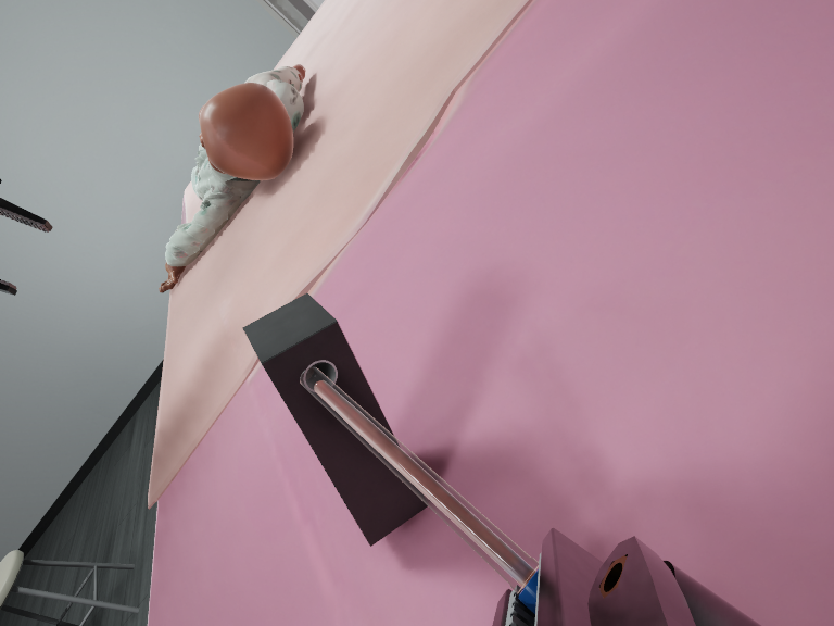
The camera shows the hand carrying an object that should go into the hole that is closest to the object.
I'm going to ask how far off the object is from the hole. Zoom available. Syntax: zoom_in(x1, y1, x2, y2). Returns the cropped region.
zoom_in(250, 300, 400, 450)
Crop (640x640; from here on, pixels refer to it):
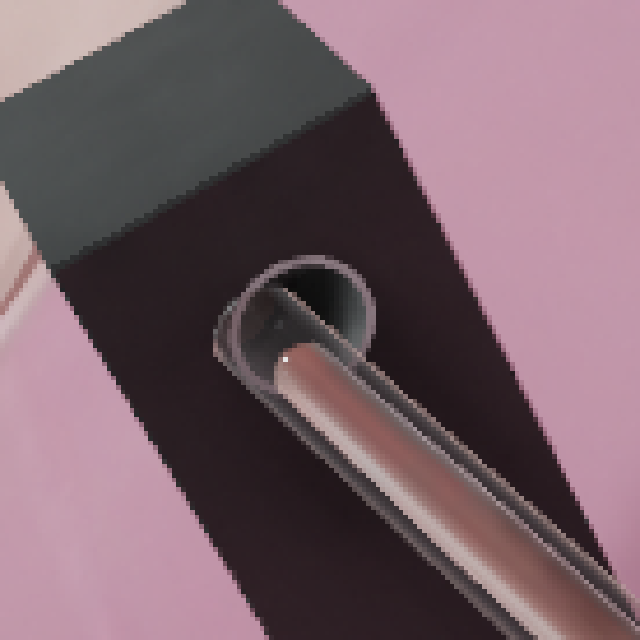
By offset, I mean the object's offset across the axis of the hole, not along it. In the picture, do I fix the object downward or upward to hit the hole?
Fix it downward in the picture.
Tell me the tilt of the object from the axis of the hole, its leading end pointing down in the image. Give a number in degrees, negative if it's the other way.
-22
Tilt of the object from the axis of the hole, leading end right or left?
left
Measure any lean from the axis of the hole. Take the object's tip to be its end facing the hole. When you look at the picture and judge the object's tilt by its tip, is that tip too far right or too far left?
The tip is too far left.
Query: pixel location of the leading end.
(245, 317)
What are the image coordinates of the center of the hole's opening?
(303, 326)
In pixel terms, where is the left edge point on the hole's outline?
(238, 338)
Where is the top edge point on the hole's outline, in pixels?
(299, 265)
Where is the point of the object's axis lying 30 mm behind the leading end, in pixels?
(533, 582)
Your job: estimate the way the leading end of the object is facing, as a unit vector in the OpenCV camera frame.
[-0.72, -0.53, 0.45]
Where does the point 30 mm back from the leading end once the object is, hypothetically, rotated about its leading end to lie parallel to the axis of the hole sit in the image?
(373, 500)
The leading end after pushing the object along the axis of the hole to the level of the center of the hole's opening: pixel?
(226, 290)
